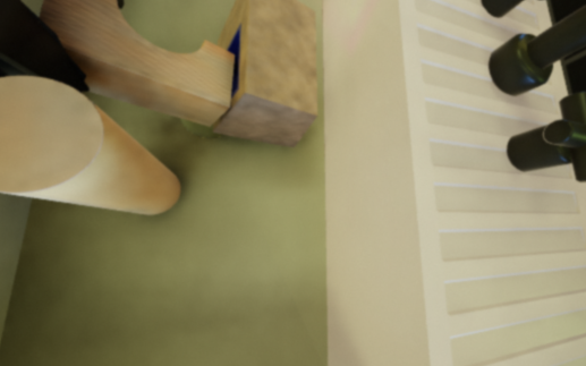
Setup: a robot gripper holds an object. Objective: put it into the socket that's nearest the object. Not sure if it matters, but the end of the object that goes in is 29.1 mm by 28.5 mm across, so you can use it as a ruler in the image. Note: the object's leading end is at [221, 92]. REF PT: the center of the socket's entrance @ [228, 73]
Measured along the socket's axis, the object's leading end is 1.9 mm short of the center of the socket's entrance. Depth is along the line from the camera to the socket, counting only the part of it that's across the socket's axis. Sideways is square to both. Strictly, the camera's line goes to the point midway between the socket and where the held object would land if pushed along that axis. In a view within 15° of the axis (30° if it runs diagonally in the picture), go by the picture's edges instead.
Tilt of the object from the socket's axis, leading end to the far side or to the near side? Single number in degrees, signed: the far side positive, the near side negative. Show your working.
If it were straight, the object would be seen about 78° from end-on
It's seen about 75° from end-on
Its tail end leans 78 - 75 = 3° to the near side, so its leading end points to the far side
Answer: 3

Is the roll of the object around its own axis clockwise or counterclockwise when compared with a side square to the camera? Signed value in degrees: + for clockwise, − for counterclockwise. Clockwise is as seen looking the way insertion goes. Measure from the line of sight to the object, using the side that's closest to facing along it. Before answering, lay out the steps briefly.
Across its leading end, its midline runs from [219, 118] to [224, 68]
Square to the camera, that would run from [214, 119] to [229, 65]
So it's rolled about 31° counterclockwise
Answer: -31

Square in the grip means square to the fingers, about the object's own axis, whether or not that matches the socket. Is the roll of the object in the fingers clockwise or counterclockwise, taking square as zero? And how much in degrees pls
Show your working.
Across its leading end, its midline runs from [219, 118] to [224, 68]
Square in the fingers, that would run from [219, 117] to [224, 69]
So it's rolled about 2° clockwise
Answer: 2 degrees clockwise

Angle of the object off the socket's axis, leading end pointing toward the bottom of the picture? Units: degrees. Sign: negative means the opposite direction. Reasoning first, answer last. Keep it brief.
Leading end at [221, 92]
50 mm back along its center line: [92, 42]
If it were straight, that would be at [92, 53]
The difference has a component of 11.2 px toward the top of the picture
At about 2.7 px/mm, that's 11.2 / 2.7 = 4.1 mm
Its tail end leans asin(4.1 / 50) = 5° that way, so its leading end points toward the bottom of the picture
Answer: 5

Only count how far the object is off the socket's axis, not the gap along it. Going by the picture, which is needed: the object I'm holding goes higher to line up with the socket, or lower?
higher

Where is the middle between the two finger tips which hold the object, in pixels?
[79, 38]

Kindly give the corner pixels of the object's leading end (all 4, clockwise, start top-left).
[235, 54], [230, 107], [210, 127], [215, 81]

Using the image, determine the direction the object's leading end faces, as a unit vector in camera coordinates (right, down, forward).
[0.74, 0.14, 0.66]

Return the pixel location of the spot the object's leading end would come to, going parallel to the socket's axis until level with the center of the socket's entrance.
[225, 94]
